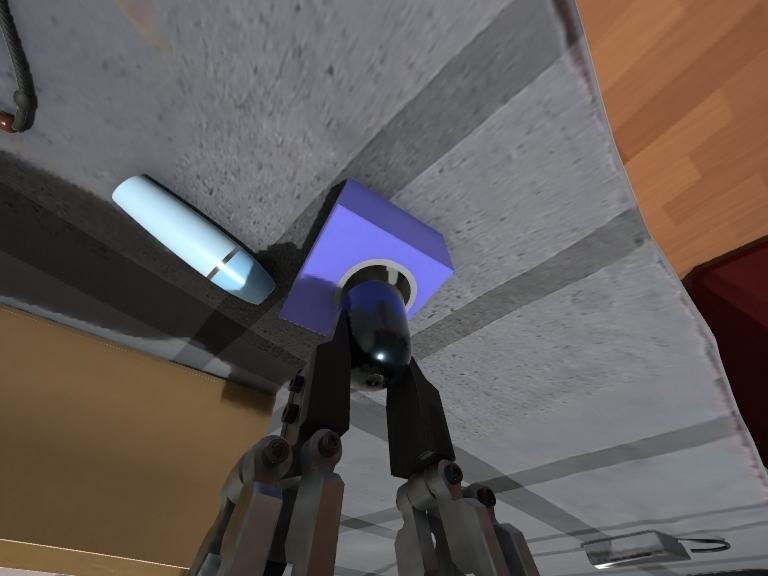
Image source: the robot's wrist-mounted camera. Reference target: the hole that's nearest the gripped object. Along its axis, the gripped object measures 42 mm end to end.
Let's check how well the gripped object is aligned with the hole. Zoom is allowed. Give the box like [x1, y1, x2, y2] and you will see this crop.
[260, 210, 460, 410]
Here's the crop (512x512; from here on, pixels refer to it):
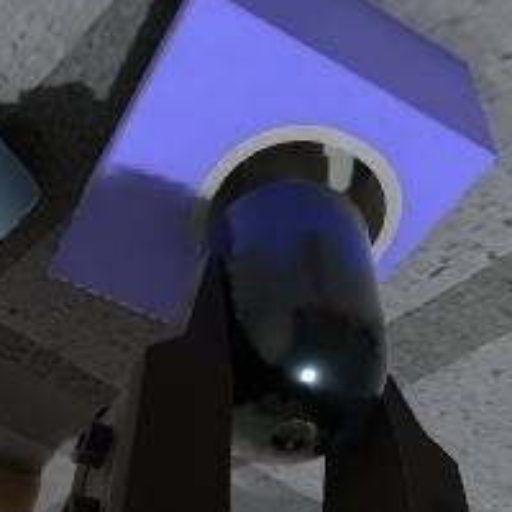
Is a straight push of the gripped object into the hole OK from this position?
No. Tilt the gripped object's rear end 5.7° to the left, pivoting on its leading end. Shift the gripped object 2 mm to the right and 2 mm toward the viewer. Then push it straight in.
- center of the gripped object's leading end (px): (282, 253)
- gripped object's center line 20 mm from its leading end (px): (287, 329)
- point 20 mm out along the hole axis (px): (289, 290)
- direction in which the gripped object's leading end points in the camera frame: [-0.08, -0.61, 0.79]
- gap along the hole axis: 8 mm
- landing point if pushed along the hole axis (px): (284, 228)
